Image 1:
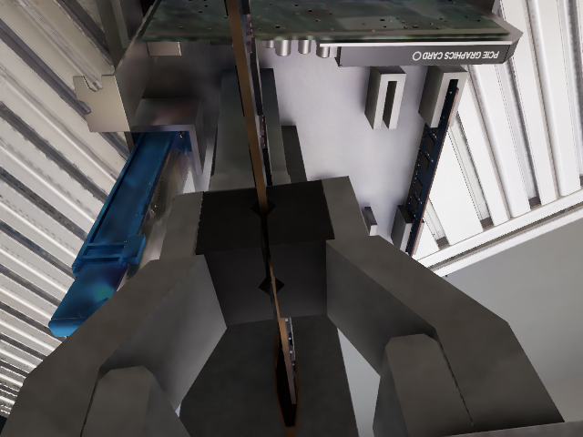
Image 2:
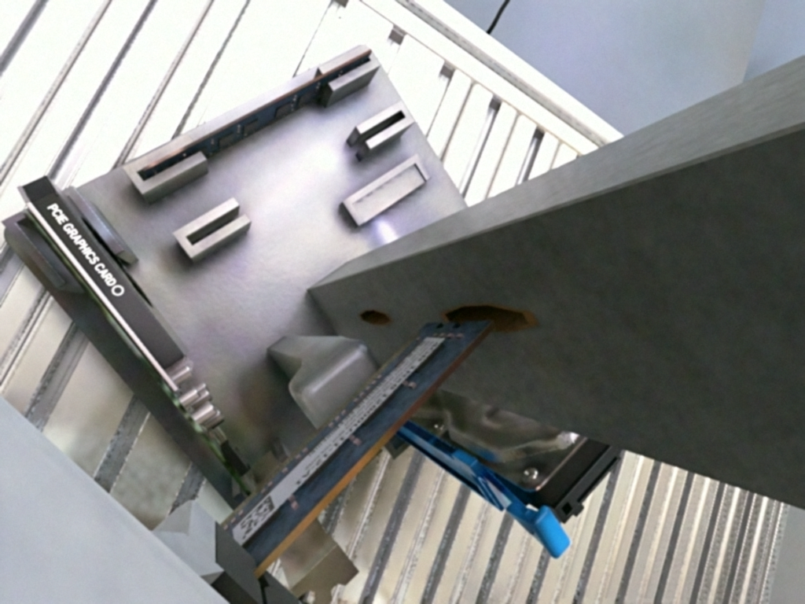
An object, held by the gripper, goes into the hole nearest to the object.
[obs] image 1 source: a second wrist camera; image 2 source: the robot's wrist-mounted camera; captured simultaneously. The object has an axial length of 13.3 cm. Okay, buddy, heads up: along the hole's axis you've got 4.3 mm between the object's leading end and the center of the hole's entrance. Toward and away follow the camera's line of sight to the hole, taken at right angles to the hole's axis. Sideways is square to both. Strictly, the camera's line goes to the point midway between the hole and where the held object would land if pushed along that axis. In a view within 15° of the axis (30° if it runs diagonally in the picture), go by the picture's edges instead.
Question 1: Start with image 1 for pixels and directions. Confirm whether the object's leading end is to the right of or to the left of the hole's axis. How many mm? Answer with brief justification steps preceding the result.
Leading end at [289, 356], hole at [286, 372]
Gap along the axis ≈ 4.3 mm
Pushed straight in, it lands at [289, 363]
Its miss has a component of 3.3 px right
Scale that way ≈ 3.11 px/mm
Offset = 3.3 / 3.11 = 1.1 mm
So: 1.1 mm right

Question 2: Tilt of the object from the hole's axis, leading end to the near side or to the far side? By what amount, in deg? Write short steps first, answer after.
If it were straight, the object would be seen about 31° from end-on
It's seen about 29° from end-on
Its tail end leans 31 - 29 = 2° to the near side, so its leading end points to the far side
So: 2° to the far side

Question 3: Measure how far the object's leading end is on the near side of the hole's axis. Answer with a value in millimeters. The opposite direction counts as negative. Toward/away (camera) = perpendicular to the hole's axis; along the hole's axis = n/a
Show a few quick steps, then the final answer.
Image 1: leading end at [289, 356], hole at [286, 372]
Image 2: leading end at [457, 323], hole at [480, 317]
Let g be the gap along the axis, d the offset away from image 1's camera, and s the offset to the right in image 1
s ≈ 1.1 mm
In image 1 it looks 4.8 mm out along the axis: 0.49 g + 0.87 d - 0.01 s = 4.8
In image 2 it looks 4.9 mm out along the axis: 0.91 g + 0.38 d - 0.17 s = 4.9
Solving: g = 4.3 mm, d = 3.1 mm
So: -3.1

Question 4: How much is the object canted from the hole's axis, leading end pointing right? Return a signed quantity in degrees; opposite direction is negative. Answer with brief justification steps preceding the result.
Leading end at [289, 356]
50 mm back along its center line: [274, 247]
If it were straight, that would be at [291, 240]
The difference has a component of 17.2 px left
At about 4.25 px/mm, that's 17.2 / 4.25 = 4.0 mm
Its tail end leans asin(4.0 / 50) = 5° that way, so its leading end points right
So: 5
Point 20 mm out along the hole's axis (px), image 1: [286, 335]
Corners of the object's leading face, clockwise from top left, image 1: [284, 316], [288, 315], [296, 403], [291, 404]
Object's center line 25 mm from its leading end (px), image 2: [380, 401]
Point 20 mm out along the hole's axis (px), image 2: [414, 372]
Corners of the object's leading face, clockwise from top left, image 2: [426, 322], [493, 320], [497, 325], [429, 326]
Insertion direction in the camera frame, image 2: [0.76, -0.57, 0.31]
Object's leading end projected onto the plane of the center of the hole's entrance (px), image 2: [470, 313]
